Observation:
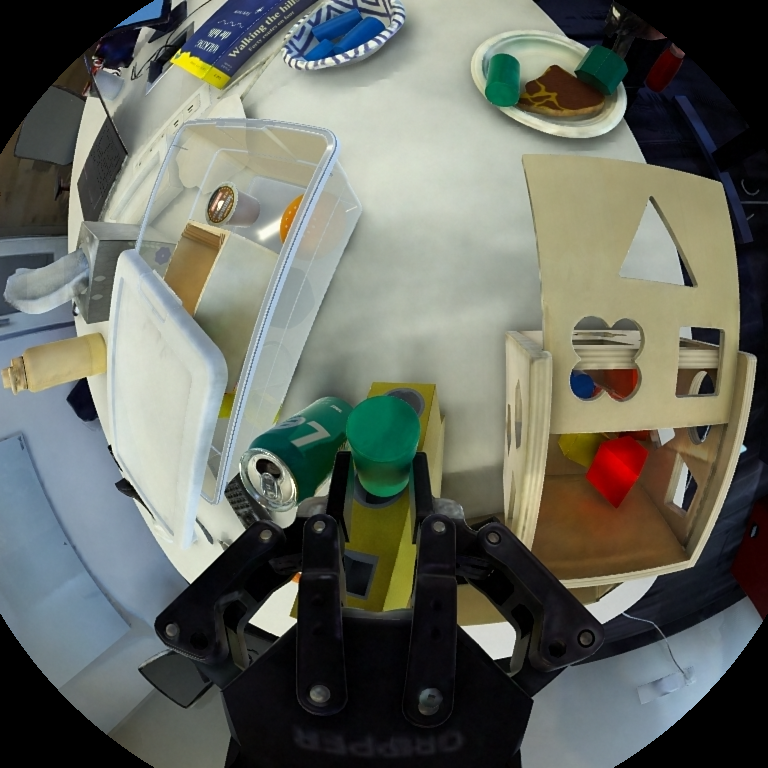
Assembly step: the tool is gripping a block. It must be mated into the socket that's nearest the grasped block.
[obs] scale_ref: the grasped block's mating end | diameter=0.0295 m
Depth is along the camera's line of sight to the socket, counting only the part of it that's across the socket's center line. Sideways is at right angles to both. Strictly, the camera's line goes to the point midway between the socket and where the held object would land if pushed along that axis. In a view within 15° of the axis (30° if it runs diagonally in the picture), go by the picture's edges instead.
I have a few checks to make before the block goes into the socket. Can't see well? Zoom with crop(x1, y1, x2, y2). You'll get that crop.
crop(290, 380, 450, 540)
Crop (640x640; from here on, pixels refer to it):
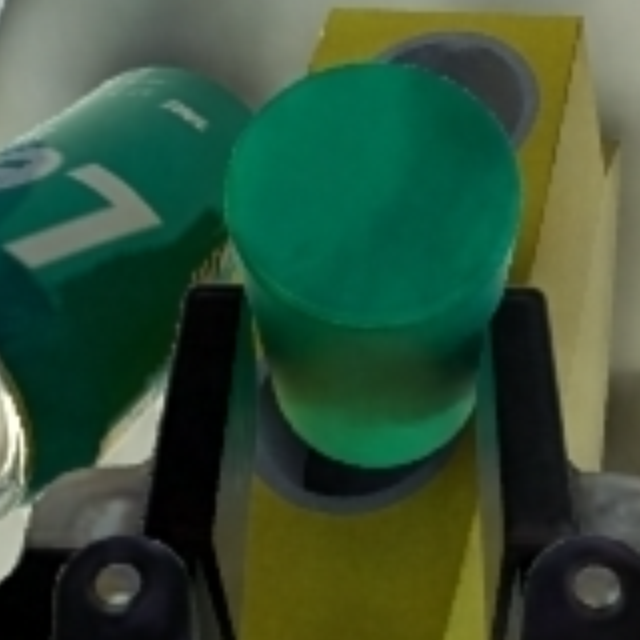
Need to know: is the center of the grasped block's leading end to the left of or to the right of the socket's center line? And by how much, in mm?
Right, 5.5 mm
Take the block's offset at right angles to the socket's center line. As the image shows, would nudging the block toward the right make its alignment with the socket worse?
Yes
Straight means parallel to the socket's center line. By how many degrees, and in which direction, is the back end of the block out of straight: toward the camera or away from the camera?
14°, toward the camera
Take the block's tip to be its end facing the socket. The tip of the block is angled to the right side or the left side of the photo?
It is angled to the left side.
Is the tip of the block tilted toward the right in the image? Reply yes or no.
no
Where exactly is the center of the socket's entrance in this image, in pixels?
(353, 403)
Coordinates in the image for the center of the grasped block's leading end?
(377, 368)
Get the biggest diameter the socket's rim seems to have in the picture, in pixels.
203 px
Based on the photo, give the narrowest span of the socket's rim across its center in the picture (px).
175 px
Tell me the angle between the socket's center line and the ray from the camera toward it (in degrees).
29°
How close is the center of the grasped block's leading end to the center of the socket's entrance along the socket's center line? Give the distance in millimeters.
9.6 mm
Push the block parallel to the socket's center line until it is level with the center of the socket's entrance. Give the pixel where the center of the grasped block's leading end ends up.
(391, 397)
